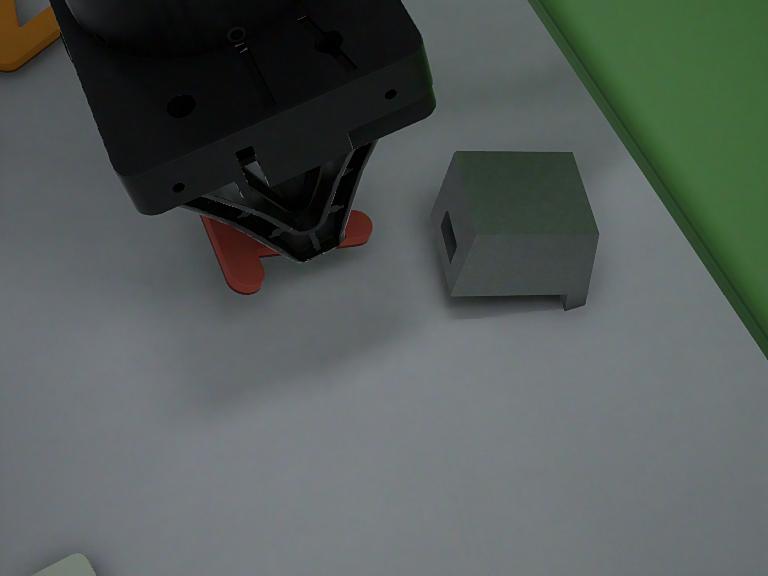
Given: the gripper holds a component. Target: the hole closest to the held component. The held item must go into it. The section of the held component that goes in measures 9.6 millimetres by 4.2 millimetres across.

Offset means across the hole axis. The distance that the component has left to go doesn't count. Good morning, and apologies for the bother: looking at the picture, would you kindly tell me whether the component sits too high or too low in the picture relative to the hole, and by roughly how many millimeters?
Too high, by 3.0 mm
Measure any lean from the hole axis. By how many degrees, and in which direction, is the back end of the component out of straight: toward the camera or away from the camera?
9°, toward the camera
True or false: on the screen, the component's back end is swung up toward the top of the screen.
False
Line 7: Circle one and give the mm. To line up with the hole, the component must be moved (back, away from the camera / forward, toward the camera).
Forward, toward the camera, 8.5 mm
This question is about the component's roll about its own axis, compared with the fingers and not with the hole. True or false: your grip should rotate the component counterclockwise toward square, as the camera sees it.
True
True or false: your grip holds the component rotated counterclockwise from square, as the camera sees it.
False
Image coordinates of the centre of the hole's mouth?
(448, 236)
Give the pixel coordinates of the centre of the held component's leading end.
(370, 225)
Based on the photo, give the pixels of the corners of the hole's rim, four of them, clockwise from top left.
(447, 208), (457, 246), (450, 264), (440, 225)
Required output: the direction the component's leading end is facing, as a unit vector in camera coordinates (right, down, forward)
[0.90, -0.13, 0.42]
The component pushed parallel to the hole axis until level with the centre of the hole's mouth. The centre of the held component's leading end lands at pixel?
(438, 225)
